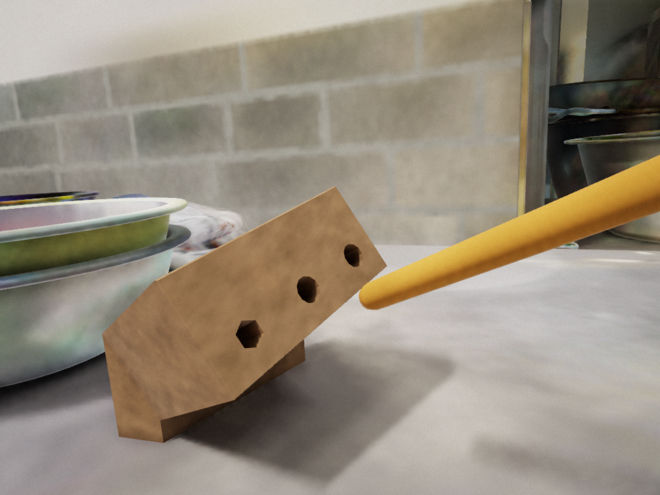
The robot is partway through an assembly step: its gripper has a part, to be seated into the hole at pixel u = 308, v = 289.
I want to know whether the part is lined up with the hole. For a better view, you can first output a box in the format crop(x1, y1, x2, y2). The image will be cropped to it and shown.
crop(290, 260, 490, 460)
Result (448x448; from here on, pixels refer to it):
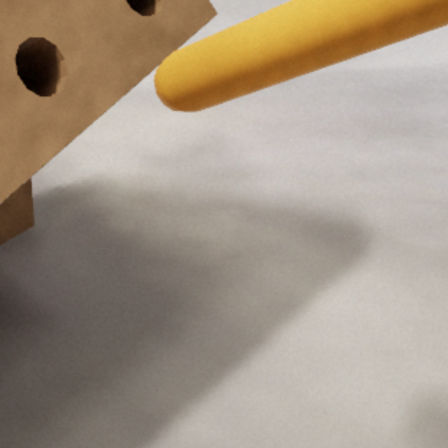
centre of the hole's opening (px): (41, 66)
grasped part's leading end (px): (172, 86)
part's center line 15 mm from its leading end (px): (280, 44)
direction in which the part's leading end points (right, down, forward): [-0.60, 0.34, 0.72]
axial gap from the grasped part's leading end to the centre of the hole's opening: 23.3 mm
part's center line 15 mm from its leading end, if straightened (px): (279, 40)
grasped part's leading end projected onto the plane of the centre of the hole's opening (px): (45, 142)
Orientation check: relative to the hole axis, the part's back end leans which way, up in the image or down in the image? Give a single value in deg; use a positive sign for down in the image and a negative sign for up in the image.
1.5
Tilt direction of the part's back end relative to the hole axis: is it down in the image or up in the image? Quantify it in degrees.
1.5 degrees down
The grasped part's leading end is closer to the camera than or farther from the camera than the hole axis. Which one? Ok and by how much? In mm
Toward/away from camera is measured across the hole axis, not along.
4.6 mm closer
